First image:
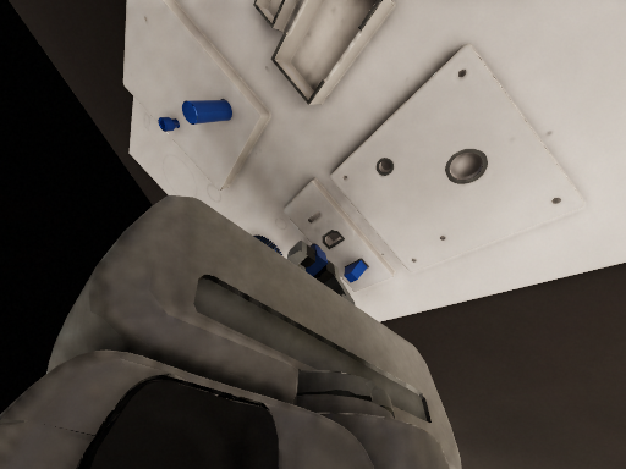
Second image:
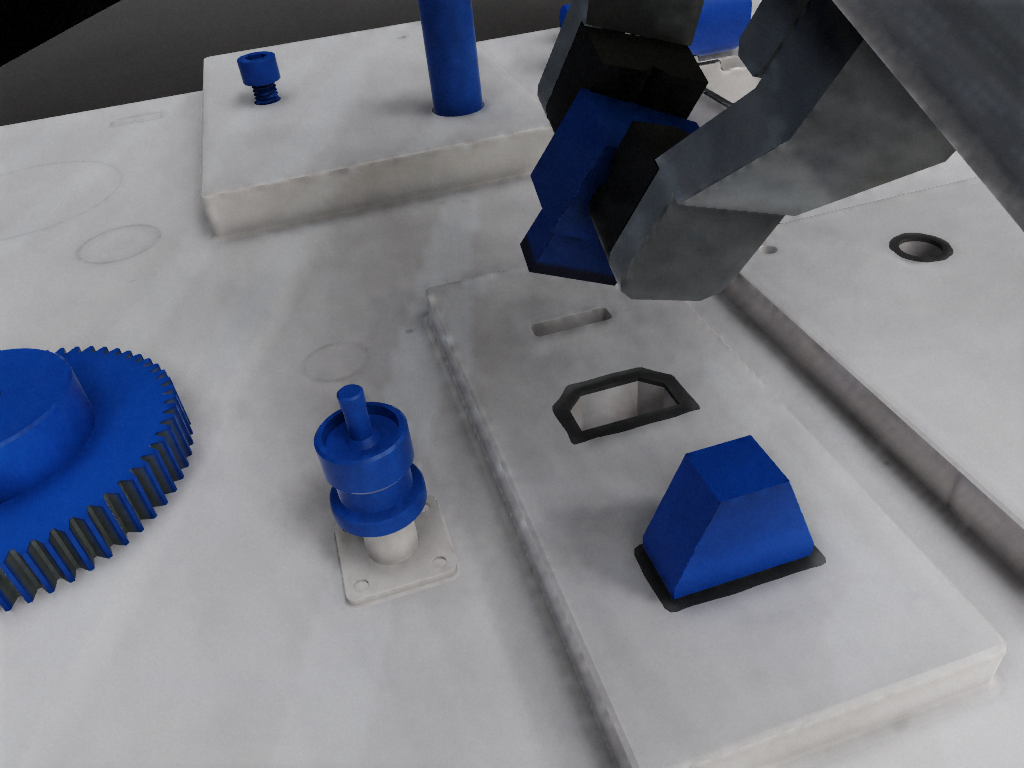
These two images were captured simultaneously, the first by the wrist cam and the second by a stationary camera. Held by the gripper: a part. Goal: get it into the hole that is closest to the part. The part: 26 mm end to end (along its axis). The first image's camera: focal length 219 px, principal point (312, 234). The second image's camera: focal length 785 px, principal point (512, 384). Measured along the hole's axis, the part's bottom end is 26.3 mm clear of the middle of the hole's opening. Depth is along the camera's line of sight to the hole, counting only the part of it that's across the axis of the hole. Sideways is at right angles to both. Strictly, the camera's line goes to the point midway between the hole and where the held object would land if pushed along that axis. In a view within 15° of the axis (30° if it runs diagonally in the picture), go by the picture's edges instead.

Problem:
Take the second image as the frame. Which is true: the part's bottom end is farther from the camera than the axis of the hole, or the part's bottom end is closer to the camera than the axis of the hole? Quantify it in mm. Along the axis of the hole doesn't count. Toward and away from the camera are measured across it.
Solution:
4.2 mm farther
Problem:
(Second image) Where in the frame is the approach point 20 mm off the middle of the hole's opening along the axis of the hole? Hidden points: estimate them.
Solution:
(620, 305)
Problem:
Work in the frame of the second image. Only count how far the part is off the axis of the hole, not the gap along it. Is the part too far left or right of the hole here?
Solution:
left
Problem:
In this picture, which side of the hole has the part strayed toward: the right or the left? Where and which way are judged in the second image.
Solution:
It has strayed toward the left.
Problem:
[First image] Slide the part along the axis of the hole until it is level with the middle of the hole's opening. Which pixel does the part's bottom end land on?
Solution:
(323, 236)
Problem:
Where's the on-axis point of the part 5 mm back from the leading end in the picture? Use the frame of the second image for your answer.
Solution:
(581, 238)
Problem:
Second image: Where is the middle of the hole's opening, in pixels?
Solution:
(620, 400)
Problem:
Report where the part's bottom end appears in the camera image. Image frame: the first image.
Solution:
(310, 250)
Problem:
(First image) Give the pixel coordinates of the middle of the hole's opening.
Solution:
(331, 239)
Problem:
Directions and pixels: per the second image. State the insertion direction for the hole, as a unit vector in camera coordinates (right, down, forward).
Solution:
[0.09, 0.78, 0.62]
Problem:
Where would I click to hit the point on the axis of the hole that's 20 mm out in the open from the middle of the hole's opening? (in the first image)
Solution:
(323, 249)
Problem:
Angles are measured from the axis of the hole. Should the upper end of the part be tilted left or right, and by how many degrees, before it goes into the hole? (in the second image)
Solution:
Left, 31 degrees
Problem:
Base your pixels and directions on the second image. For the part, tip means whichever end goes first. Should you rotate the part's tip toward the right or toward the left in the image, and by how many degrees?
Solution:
Toward the right, 31°
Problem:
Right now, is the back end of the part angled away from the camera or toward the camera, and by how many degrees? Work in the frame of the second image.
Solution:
Toward the camera, 10 degrees
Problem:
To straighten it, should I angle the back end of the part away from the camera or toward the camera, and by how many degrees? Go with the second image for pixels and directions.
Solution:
Away from the camera, 10 degrees
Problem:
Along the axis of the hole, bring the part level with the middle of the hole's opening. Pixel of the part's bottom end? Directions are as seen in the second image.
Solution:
(573, 386)
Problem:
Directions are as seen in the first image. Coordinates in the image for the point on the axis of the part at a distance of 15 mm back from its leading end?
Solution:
(312, 260)
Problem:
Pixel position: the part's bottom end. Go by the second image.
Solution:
(566, 260)
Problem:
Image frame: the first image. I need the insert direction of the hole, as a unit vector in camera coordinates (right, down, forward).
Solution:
[0.45, -0.48, 0.75]
